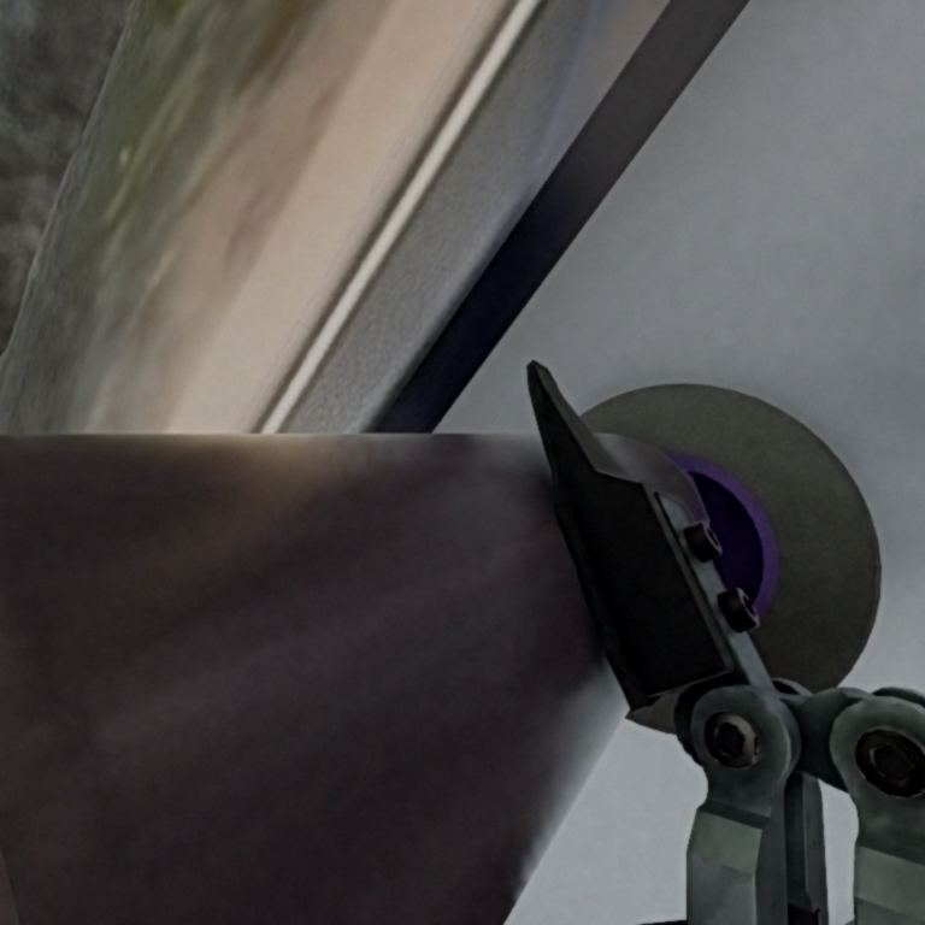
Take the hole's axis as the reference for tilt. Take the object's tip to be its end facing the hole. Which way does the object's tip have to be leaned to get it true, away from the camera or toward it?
Toward

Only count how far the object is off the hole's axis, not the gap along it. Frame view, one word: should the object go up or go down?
down

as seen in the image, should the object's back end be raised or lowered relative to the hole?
it should be raised.

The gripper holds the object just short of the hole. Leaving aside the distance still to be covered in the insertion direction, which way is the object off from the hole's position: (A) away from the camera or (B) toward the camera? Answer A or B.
A
